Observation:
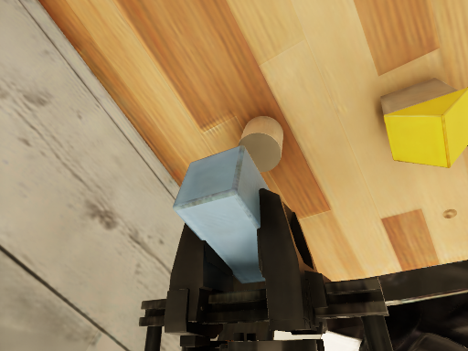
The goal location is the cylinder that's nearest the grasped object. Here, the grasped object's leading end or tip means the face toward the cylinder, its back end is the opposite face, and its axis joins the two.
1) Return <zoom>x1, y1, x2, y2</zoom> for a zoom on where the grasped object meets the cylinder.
<zoom>110, 110, 310, 310</zoom>
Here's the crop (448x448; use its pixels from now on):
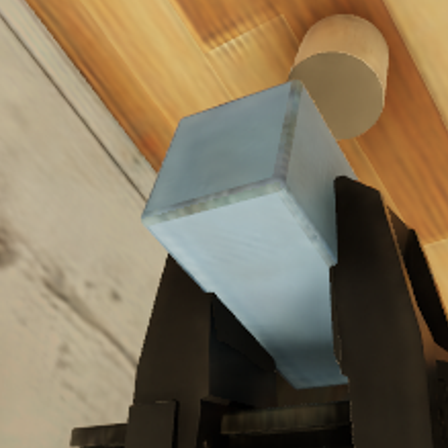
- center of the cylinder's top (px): (333, 98)
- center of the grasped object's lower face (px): (304, 197)
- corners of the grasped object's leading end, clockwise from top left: (178, 116), (300, 73), (411, 266), (306, 286)
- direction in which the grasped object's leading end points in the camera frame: [0.14, -0.66, 0.74]
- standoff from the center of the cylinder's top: 44.9 mm
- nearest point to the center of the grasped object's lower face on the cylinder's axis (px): (309, 192)
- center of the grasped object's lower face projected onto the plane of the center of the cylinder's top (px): (328, 102)

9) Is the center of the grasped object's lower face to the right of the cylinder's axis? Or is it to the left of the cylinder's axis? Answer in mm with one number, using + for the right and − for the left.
-0.9

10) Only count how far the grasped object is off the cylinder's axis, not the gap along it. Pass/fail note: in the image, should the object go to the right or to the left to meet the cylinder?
To the right

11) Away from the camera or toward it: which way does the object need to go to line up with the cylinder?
toward

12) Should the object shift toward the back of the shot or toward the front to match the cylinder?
Toward the front

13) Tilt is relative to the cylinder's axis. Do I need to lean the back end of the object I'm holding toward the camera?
Yes.

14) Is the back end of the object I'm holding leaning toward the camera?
No.

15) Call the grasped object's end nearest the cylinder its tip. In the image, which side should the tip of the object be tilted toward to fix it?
Right

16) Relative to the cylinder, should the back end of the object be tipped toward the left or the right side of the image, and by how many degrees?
Toward the left side, 4.4 degrees

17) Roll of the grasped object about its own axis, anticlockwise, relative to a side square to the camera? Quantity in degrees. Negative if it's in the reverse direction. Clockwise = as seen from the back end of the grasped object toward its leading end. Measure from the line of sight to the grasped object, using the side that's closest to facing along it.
32.0
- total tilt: 9.5°
